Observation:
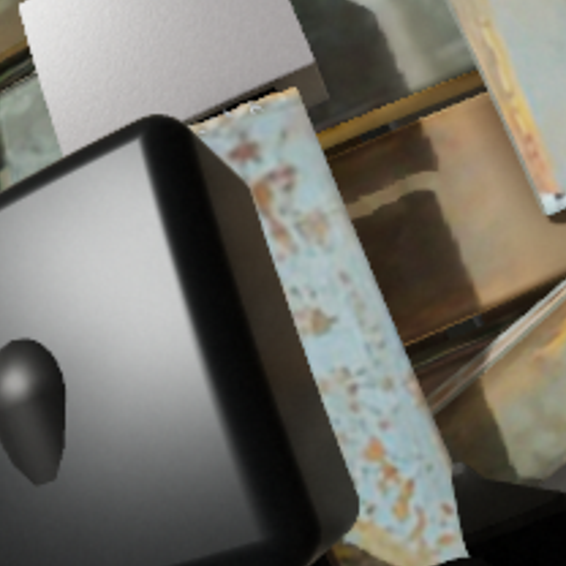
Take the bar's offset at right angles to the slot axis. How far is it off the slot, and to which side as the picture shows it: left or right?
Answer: 4.4 mm to the right
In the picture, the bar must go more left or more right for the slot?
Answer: More left
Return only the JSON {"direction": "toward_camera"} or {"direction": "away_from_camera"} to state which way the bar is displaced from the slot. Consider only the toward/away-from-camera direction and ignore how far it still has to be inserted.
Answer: {"direction": "toward_camera"}
